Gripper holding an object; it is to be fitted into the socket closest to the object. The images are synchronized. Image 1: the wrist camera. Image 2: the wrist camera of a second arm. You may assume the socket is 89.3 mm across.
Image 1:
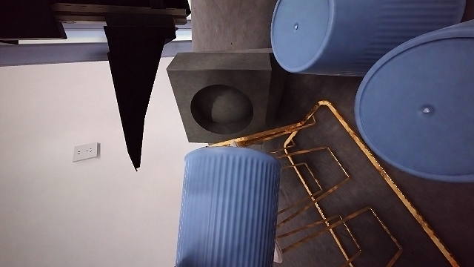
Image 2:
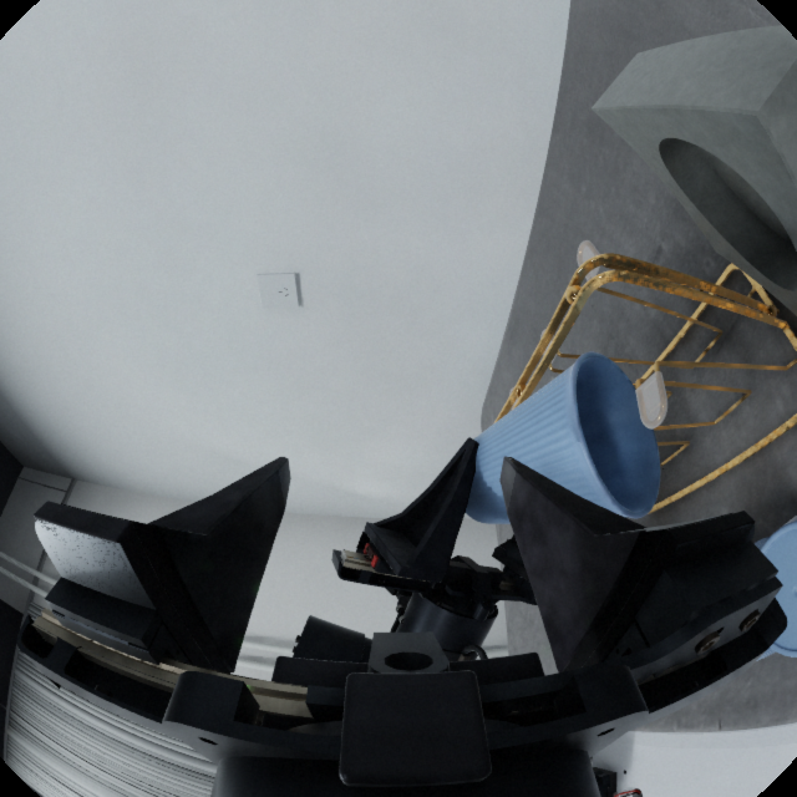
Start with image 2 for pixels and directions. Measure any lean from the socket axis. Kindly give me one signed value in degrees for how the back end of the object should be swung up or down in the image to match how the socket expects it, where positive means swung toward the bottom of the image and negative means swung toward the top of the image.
+12°

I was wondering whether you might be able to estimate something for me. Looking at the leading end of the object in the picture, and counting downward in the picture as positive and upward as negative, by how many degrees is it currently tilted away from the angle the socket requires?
+12°

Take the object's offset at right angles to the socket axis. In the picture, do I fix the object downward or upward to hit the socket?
Fix it upward in the picture.

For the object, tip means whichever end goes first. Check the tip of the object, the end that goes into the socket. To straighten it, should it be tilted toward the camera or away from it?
Away from it

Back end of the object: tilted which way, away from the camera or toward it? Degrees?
Away from the camera, 11°
